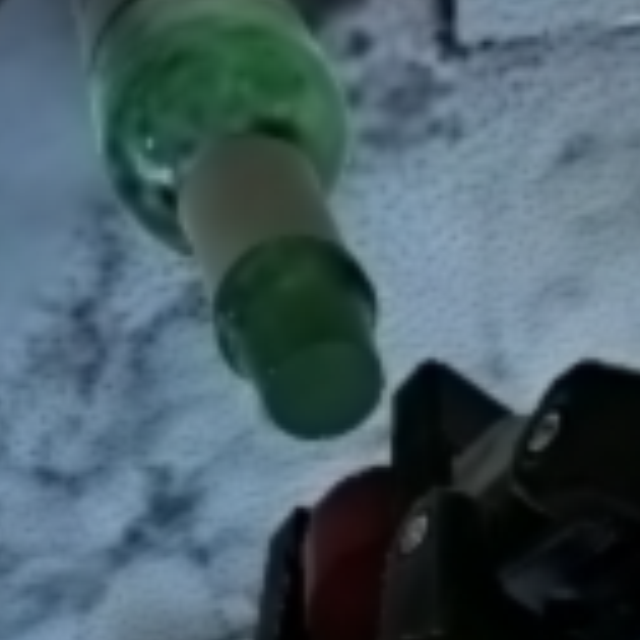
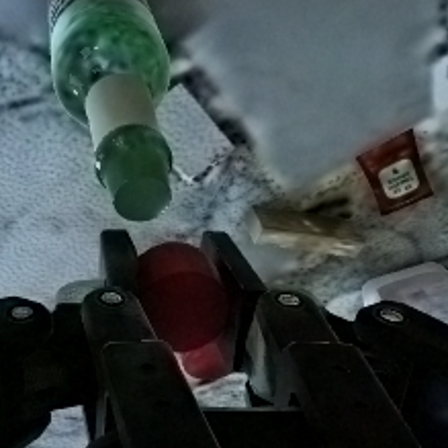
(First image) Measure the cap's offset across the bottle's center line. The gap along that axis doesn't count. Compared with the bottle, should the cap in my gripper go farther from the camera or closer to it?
It should go farther from the camera.

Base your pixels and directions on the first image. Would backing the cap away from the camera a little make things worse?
No

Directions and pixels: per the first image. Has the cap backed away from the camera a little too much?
No

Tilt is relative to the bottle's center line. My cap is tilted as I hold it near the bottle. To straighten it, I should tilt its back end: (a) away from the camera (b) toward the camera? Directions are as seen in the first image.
a

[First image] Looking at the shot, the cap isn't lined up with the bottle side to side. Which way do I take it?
Left

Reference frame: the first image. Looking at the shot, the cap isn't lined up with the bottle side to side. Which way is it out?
Right

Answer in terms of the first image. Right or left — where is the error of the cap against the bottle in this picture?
Right

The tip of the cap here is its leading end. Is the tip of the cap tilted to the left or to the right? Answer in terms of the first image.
The tip is tilted to the right.

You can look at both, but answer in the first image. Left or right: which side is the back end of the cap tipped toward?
Left

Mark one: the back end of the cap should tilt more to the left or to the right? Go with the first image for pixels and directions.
right
